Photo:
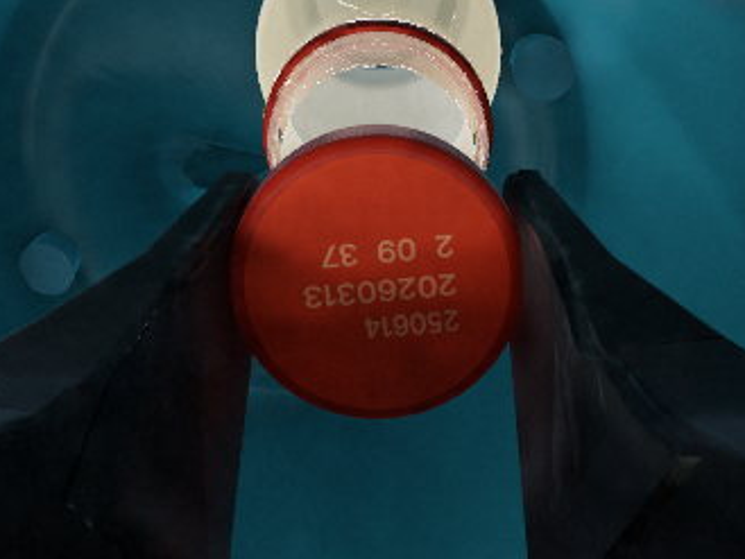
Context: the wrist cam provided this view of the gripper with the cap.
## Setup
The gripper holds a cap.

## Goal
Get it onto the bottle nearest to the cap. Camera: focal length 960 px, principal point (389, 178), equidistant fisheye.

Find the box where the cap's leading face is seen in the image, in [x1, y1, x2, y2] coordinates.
[238, 124, 516, 393]
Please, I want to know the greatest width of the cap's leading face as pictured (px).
279
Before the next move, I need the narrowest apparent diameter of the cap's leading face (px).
268
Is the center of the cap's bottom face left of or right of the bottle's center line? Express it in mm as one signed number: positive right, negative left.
-0.1
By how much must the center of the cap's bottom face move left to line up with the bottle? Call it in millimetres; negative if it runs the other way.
-0.1
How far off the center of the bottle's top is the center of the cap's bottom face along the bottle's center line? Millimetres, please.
26.0 mm
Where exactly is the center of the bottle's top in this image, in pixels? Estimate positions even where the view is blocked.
(377, 159)
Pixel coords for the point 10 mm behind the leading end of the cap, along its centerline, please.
(377, 282)
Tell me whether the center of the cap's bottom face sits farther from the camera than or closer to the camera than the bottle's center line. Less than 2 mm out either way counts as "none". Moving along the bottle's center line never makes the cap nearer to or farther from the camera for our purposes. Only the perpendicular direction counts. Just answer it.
Farther
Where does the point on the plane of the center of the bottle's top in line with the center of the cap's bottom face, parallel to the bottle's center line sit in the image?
(377, 193)
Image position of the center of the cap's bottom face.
(377, 263)
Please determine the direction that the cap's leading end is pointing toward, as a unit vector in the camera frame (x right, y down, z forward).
[-0.02, -0.17, 0.99]
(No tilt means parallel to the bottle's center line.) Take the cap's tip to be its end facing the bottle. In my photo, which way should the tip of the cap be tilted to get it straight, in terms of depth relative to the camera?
Toward the camera
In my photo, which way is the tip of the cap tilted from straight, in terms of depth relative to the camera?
Away from the camera
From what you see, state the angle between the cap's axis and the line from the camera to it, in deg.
15
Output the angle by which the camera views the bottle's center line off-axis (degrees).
21
